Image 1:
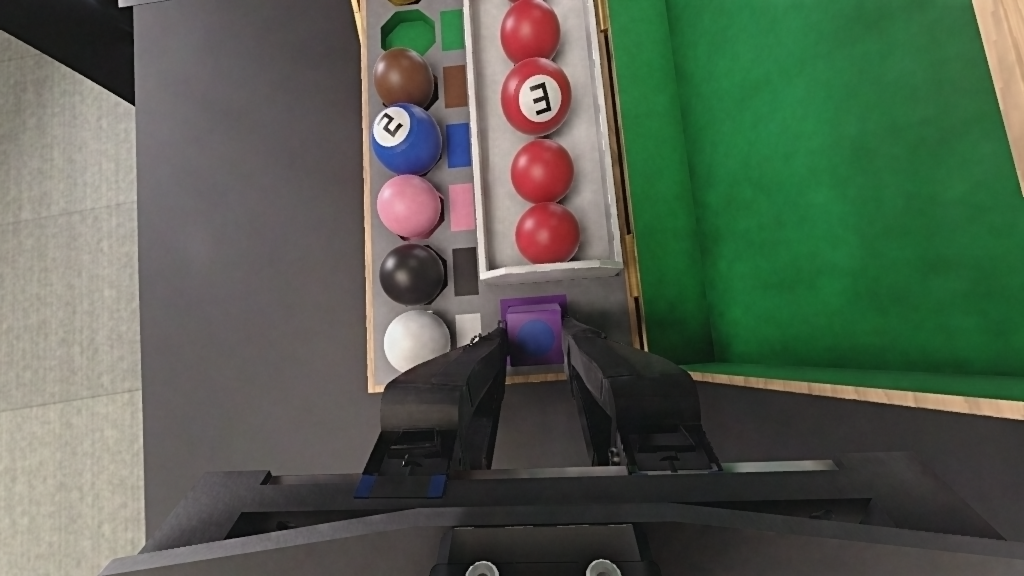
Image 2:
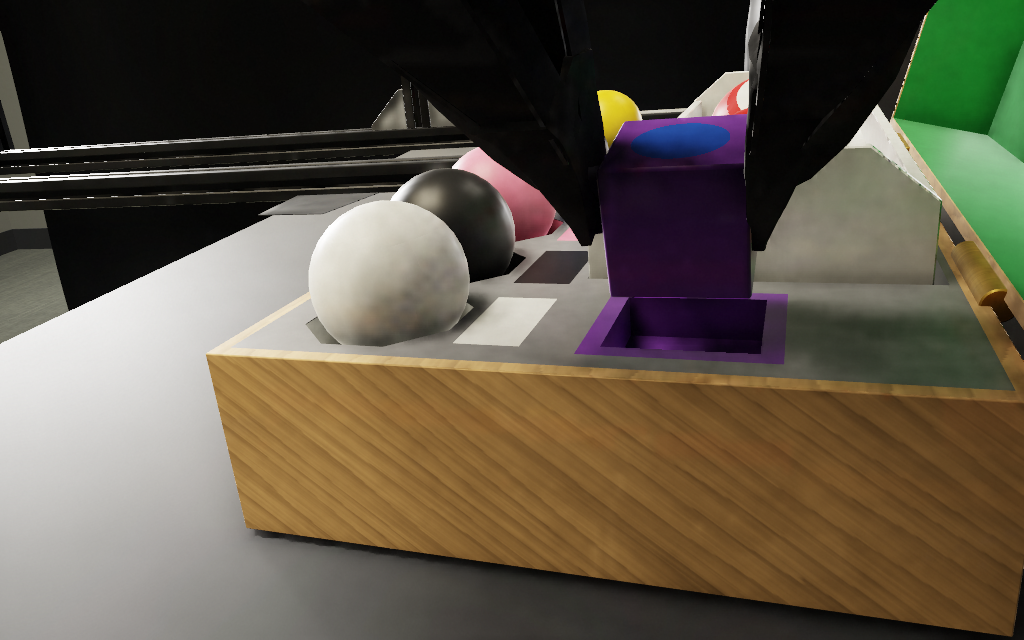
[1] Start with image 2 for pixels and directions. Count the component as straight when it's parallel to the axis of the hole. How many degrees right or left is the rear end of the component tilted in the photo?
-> 2° left.
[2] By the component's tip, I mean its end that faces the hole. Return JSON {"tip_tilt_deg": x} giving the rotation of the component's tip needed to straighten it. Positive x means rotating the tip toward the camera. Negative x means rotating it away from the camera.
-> {"tip_tilt_deg": 11}
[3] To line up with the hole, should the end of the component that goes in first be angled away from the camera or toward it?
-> toward
